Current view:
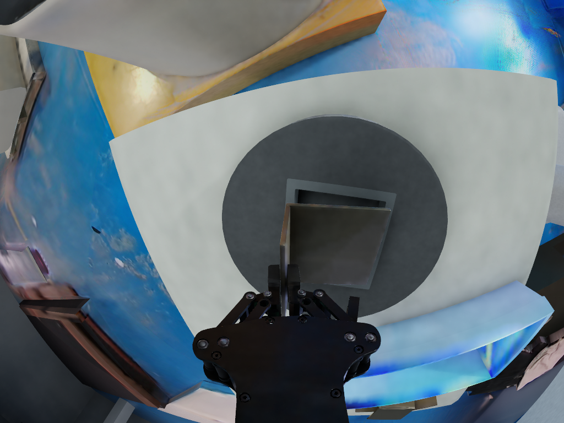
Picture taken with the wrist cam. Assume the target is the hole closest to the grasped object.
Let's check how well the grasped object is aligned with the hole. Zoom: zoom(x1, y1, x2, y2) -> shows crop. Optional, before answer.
zoom(250, 130, 440, 320)
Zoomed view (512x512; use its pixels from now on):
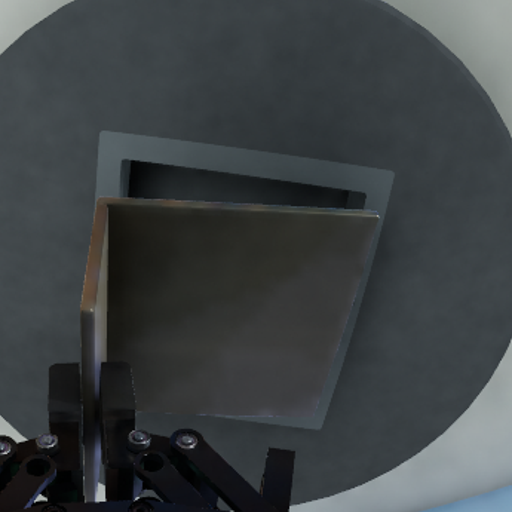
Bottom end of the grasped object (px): (222, 320)
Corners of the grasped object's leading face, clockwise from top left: (96, 194), (378, 209), (312, 411), (97, 403)
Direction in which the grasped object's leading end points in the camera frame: [0.10, -0.59, 0.80]
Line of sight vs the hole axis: 31 degrees
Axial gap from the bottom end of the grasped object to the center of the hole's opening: 27.7 mm
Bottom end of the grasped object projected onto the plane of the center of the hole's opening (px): (225, 272)

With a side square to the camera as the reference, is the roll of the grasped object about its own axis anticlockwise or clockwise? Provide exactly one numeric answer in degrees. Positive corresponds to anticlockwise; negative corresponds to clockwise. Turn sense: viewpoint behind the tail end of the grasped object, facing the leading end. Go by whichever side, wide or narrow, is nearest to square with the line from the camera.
-10

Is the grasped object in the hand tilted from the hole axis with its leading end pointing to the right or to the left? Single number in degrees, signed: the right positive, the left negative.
-6

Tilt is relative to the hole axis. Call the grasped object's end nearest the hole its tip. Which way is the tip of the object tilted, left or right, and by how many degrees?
Left, 6 degrees

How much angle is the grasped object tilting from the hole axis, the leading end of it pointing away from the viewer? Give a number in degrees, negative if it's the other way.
-12

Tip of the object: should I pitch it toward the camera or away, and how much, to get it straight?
Away, 12°

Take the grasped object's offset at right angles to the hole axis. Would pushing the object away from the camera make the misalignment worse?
No

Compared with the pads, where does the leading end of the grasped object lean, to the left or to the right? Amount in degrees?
Right, 8 degrees

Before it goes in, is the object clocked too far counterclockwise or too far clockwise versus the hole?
counterclockwise
